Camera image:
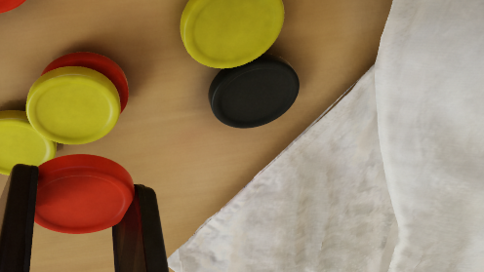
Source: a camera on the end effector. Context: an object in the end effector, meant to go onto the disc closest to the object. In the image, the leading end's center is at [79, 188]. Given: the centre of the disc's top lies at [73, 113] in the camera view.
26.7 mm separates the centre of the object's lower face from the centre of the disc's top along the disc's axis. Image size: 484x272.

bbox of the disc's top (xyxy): [25, 75, 120, 145]
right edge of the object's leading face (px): [133, 187]
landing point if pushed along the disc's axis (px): [79, 124]

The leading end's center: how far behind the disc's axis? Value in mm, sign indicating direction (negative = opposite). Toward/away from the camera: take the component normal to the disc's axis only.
5

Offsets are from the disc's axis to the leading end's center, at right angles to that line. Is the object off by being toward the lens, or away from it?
Away from the lens, 5 mm.

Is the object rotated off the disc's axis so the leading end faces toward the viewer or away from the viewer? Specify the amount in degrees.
toward, 1°
